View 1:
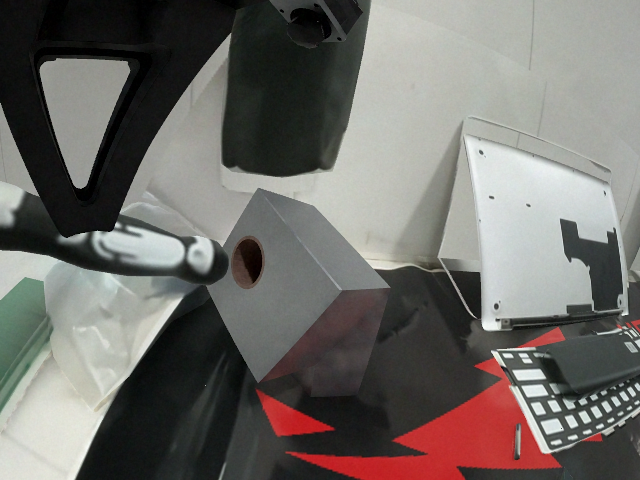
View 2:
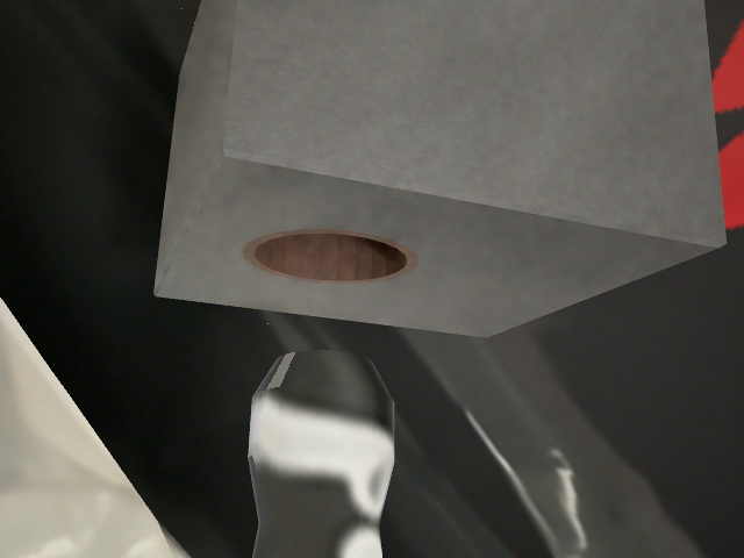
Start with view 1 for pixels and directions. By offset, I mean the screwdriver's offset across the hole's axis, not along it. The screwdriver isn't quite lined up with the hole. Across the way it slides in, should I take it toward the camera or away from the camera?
toward

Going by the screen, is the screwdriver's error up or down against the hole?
The error is down on the screen.

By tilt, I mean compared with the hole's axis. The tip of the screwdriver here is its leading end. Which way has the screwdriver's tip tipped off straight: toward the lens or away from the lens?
Away from the lens, by 3°.

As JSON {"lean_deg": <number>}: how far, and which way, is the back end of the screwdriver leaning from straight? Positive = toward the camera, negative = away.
{"lean_deg": 3}

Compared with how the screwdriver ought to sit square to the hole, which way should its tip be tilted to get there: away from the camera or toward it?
Toward it

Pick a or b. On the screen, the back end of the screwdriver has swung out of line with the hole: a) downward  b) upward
b
